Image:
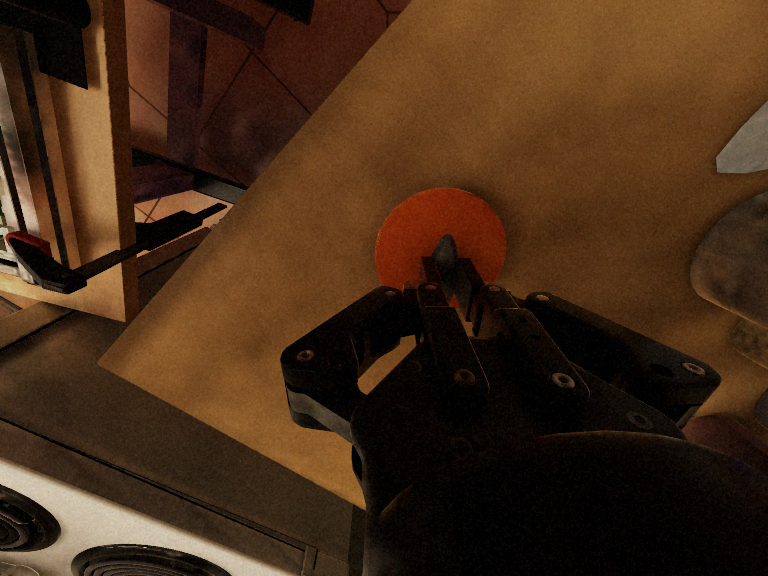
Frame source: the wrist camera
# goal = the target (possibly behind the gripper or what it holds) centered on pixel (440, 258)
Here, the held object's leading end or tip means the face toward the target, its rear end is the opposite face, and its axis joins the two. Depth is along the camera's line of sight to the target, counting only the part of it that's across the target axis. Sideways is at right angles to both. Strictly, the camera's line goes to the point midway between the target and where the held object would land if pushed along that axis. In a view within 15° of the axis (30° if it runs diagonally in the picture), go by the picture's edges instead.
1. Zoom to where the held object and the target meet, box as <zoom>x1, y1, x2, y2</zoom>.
<zoom>310, 180, 550, 420</zoom>
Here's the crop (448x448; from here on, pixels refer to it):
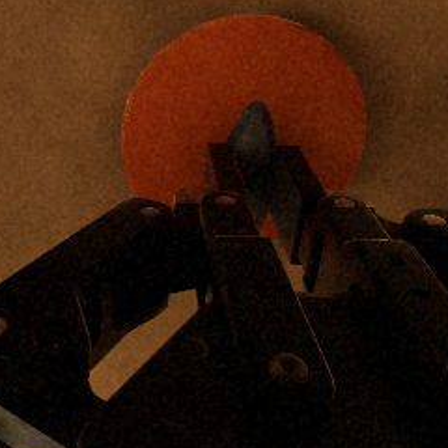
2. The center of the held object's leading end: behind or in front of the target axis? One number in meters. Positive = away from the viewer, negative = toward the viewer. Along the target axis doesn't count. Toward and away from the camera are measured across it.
0.0100
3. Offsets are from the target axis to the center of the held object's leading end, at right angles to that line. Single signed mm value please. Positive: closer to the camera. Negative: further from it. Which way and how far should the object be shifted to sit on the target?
10.0
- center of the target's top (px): (243, 145)
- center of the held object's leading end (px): (246, 176)
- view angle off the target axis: 23°
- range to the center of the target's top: 17.2 cm
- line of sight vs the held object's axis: 25°
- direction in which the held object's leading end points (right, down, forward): [0.02, -0.43, 0.90]
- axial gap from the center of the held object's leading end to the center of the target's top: 0.0009 m
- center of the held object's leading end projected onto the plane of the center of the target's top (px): (246, 175)
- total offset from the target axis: 0.0104 m
